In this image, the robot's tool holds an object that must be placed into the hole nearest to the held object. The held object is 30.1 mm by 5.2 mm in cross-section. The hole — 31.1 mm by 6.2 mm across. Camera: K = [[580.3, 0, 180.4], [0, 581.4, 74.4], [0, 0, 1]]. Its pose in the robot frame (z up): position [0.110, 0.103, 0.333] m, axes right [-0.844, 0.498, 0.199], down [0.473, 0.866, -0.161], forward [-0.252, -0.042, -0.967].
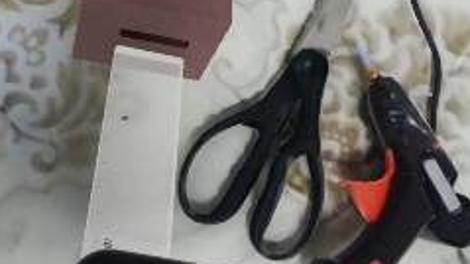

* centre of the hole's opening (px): (154, 38)
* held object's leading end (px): (149, 54)
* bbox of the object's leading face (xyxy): [114, 44, 184, 64]
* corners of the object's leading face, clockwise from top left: (116, 44), (184, 58), (181, 64), (114, 51)
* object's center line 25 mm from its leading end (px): (143, 102)
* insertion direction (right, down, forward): [0.06, -0.86, 0.51]
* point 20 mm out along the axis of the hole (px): (150, 77)
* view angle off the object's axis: 52 deg
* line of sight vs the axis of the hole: 56 deg
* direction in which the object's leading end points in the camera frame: [0.06, -0.81, 0.59]
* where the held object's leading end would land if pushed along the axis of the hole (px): (150, 39)
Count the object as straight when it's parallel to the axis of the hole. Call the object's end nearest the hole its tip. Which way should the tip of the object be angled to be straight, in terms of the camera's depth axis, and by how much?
Toward the camera, 5°
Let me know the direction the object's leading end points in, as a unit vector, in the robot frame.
[-0.58, -0.69, -0.43]
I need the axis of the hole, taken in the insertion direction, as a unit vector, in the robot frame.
[-0.59, -0.73, -0.34]
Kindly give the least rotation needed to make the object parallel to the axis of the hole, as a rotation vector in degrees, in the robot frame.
[-4, 3, 1]
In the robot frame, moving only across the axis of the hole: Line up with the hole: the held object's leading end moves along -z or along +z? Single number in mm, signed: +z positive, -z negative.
1
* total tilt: 5 deg
